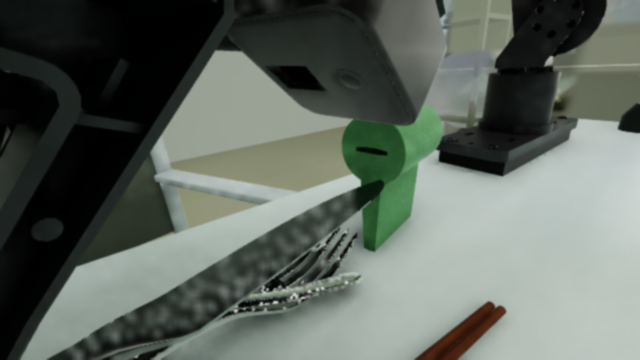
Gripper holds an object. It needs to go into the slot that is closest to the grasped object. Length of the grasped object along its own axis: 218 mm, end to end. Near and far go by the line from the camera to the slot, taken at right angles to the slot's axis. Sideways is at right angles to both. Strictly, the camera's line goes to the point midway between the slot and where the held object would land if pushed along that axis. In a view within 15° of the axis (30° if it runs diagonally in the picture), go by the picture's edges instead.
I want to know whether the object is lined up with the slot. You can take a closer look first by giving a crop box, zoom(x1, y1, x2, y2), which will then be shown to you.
zoom(280, 120, 460, 300)
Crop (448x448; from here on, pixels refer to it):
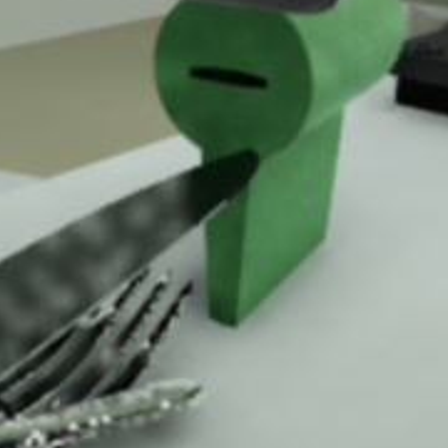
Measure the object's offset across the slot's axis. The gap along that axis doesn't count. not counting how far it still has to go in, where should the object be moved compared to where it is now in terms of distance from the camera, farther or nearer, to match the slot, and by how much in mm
farther, 3.8 mm
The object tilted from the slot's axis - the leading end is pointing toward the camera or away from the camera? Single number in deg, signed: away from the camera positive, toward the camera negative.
-2
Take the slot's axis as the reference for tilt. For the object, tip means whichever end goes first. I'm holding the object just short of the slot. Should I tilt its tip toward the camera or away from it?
Away from the camera.
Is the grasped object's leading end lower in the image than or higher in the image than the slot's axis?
Lower
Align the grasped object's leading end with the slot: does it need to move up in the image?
Yes
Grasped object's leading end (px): (254, 151)
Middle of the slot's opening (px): (226, 76)
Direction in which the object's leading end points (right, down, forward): [0.65, -0.32, 0.69]
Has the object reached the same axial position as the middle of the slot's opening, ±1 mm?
No
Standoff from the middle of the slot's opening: 10.3 mm
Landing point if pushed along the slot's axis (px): (279, 134)
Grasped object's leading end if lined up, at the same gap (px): (199, 89)
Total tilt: 2°
